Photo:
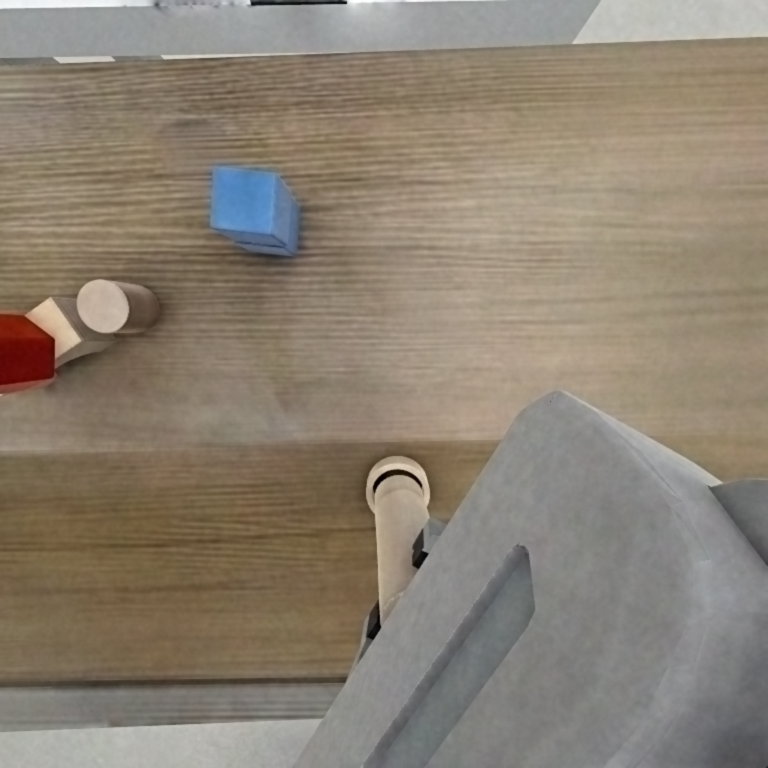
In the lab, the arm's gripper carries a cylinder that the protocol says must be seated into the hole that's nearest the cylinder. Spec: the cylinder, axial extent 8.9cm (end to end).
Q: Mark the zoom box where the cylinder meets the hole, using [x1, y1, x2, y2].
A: [330, 440, 500, 610]
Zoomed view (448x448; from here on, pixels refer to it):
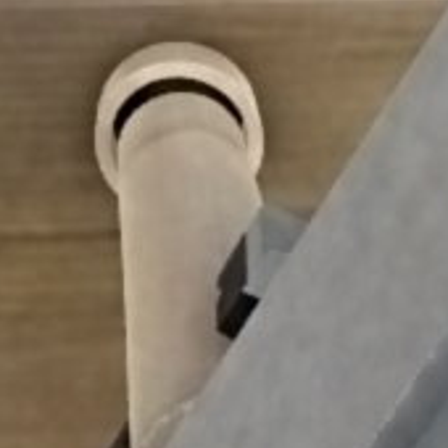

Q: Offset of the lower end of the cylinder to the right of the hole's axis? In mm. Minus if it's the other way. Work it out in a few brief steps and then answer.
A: Leading end at (180, 149), hole at (179, 142)
Gap along the axis ≈ 7.5 mm
Pushed straight in, it lands at (179, 135)
Its miss has a component of 1.3 px right
Scale that way ≈ 4.19 px/mm
Offset = 1.3 / 4.19 = 0.3 mm
=> 0.3

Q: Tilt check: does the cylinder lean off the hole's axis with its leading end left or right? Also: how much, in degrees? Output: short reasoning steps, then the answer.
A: Leading end at (180, 149)
50 mm back along its center line: (203, 294)
If it were straight, that would be at (188, 273)
The difference has a component of 13.5 px right
At about 5.5 px/mm, that's 13.5 / 5.5 = 2.5 mm
Its tail end leans asin(2.5 / 50) = 3° that way, so its leading end points left
=> left, 3 degrees

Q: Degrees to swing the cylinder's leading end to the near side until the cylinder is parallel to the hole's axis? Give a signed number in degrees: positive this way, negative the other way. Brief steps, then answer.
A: If it were straight, the cylinder would be seen about 26° from end-on
It's seen about 31° from end-on
Its tail end leans 31 - 26 = 5° to the far side, so its leading end points to the near side
=> -5

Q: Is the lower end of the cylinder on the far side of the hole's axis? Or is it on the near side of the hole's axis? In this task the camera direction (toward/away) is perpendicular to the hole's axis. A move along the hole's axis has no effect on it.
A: near side
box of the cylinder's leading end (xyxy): [117, 90, 243, 205]
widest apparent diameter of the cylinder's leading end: 126 px
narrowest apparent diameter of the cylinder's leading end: 114 px
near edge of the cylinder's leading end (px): (177, 90)
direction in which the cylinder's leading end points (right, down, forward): [-0.04, -0.24, 0.97]
